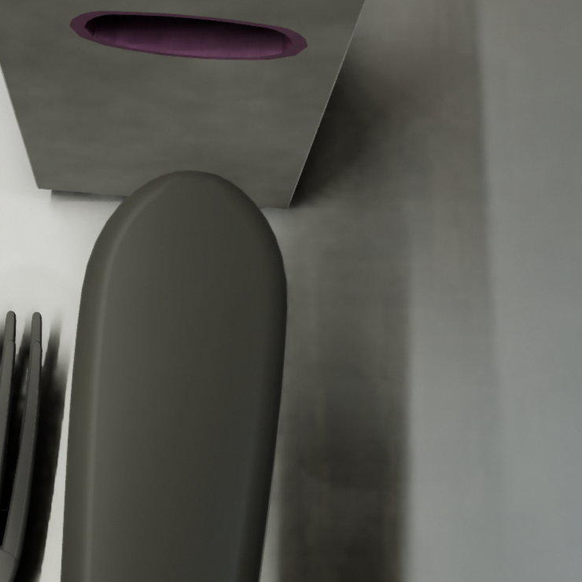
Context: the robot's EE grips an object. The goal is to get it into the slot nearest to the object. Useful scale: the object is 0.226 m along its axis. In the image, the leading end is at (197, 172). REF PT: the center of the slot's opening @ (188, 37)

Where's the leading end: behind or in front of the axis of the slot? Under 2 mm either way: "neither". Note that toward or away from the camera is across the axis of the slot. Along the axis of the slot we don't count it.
behind
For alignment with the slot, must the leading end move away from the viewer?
no
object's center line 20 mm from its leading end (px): (177, 366)
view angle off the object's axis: 66°
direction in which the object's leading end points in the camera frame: [0.09, -0.92, 0.39]
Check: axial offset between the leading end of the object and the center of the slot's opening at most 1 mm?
no
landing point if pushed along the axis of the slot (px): (207, 51)
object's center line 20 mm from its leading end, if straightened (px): (182, 366)
